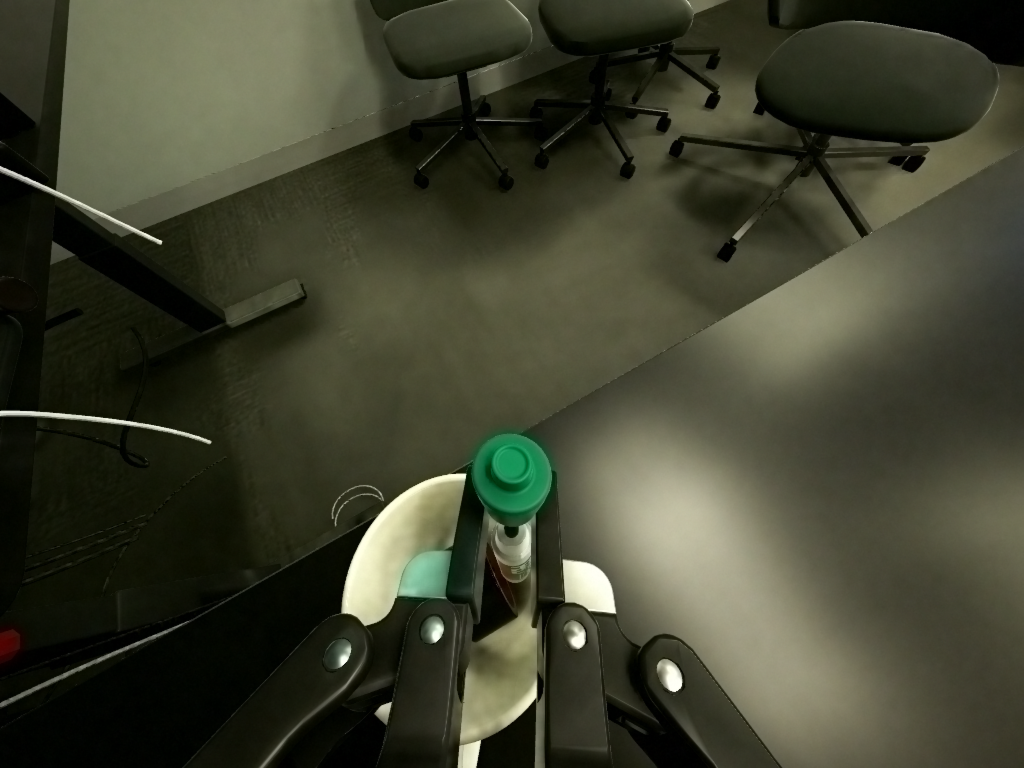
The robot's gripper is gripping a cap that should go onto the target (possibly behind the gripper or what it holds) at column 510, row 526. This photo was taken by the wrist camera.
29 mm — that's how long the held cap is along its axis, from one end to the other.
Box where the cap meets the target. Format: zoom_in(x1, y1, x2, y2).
zoom_in(460, 450, 580, 570)
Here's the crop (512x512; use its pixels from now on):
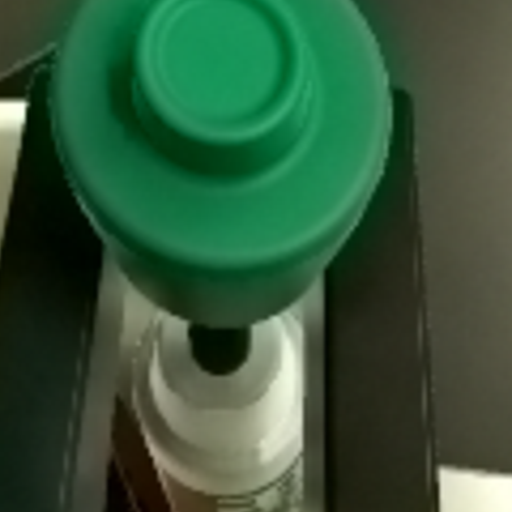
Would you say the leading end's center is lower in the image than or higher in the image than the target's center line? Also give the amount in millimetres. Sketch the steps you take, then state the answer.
Leading end at (217, 197), target at (217, 328)
Gap along the axis ≈ 26.6 mm
Pushed straight on, it lands at (242, 245)
Its miss has a component of 82.2 px up in the image
Scale that way ≈ 13.0 px/mm
Offset = 82.2 / 13.0 = 6.3 mm
Answer: 6.3 mm higher
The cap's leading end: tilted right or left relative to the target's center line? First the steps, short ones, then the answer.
Leading end at (217, 197)
20 mm back along its center line: (218, 96)
If it were straight, that would be at (189, 143)
The difference has a component of 28.8 px right
At about 18.06 px/mm, that's 28.8 / 18.06 = 1.6 mm
Its back end leans asin(1.6 / 20) = 5° that way, so its leading end points left
Answer: Left
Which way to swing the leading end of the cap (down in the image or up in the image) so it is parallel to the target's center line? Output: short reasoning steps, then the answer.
Leading end at (217, 197)
20 mm back along its center line: (218, 96)
If it were straight, that would be at (189, 143)
The difference has a component of 47.0 px up in the image
At about 18.43 px/mm, that's 47.0 / 18.43 = 2.6 mm
Its back end leans asin(2.6 / 20) = 7° that way, so its leading end points down in the image
Answer: Up
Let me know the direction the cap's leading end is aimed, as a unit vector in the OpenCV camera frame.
[-0.01, 0.55, 0.83]
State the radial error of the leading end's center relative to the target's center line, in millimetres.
6.6
